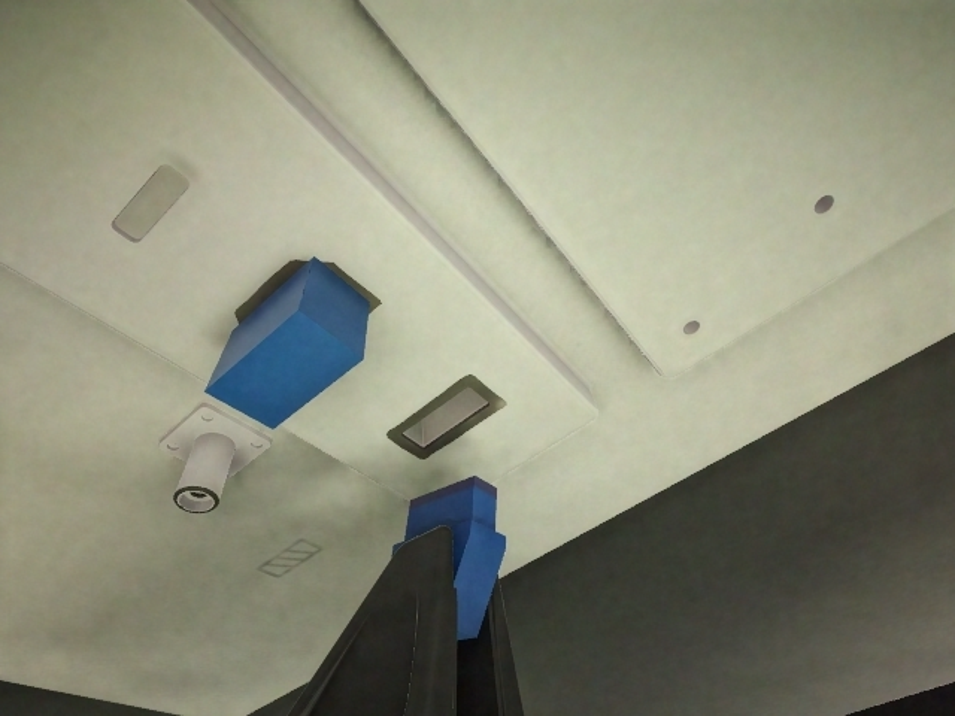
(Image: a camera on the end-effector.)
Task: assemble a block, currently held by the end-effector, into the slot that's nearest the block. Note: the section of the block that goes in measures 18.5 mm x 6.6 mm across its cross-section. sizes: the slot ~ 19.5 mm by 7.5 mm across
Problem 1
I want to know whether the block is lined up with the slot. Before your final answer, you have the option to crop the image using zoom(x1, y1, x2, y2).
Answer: zoom(350, 290, 590, 530)
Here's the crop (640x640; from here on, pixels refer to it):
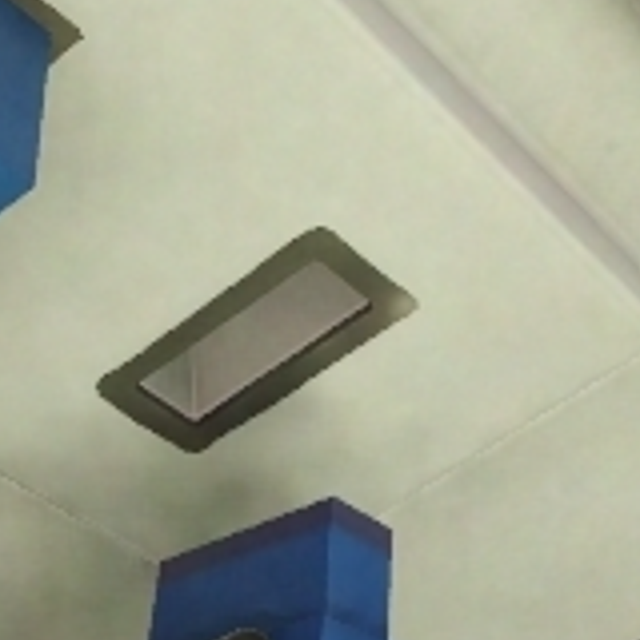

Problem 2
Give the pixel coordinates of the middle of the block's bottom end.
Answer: (273, 545)

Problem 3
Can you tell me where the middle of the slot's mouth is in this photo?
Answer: (253, 347)

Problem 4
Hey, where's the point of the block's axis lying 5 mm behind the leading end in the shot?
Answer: (267, 609)

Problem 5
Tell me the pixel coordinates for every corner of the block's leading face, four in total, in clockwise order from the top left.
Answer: (159, 561), (333, 495), (394, 529), (220, 590)

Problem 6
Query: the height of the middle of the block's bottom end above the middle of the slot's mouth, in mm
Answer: 13.3 mm

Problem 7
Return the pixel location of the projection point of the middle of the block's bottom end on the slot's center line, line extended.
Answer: (268, 477)

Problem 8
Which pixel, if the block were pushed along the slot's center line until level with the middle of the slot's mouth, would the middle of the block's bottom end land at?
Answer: (258, 415)

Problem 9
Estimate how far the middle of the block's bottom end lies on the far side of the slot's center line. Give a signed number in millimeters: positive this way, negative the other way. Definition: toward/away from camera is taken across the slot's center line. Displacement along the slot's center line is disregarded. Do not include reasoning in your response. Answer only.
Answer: +7.9

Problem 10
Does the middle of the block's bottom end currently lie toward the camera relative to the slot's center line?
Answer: no

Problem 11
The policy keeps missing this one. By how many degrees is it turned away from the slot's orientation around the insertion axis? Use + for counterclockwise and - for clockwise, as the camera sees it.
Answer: 4°

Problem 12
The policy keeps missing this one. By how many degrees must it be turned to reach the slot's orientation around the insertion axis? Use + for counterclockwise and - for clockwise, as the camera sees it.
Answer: -4°

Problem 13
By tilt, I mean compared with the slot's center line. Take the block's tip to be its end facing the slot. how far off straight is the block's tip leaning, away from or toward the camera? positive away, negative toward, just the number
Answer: -11°

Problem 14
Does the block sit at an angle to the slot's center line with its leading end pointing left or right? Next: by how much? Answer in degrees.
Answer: right, 11 degrees

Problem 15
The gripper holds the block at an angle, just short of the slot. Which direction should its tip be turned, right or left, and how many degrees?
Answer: Left, 11 degrees
